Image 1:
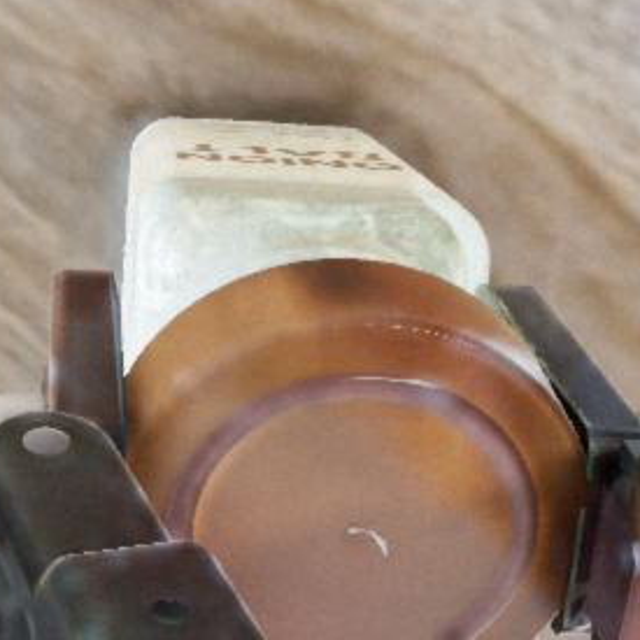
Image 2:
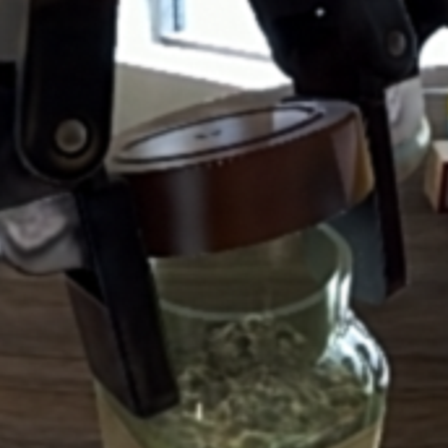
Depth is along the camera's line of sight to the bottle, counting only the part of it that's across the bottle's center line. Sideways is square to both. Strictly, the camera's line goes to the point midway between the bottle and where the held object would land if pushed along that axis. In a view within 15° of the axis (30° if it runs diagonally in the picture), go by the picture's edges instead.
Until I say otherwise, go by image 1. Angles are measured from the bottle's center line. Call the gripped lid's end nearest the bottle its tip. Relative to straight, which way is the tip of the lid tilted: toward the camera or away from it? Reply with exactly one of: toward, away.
toward
